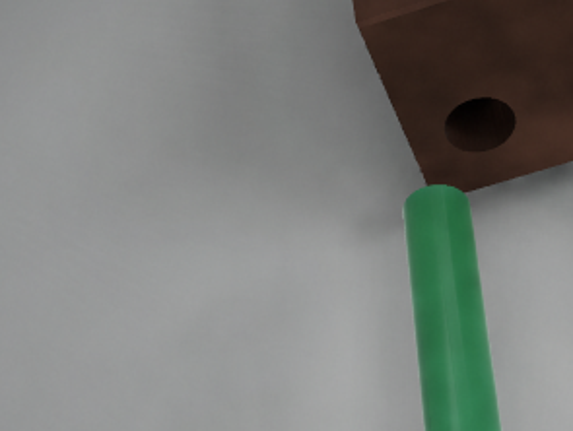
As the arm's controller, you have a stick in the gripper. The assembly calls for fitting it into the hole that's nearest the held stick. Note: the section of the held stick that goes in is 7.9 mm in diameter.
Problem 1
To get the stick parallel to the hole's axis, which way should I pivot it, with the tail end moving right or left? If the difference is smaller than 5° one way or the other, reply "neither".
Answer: neither

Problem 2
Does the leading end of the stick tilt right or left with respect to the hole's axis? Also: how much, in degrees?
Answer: right, 3°

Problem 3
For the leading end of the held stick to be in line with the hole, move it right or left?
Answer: right

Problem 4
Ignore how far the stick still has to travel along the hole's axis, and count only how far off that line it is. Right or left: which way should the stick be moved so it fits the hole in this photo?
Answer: right

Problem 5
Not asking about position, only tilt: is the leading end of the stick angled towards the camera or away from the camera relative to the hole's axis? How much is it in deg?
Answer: away, 1°
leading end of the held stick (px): (436, 209)
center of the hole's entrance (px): (480, 125)
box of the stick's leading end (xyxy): [402, 184, 470, 232]
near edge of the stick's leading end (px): (430, 185)
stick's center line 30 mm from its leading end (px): (463, 428)
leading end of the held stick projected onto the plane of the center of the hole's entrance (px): (422, 133)
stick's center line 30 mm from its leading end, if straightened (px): (477, 429)
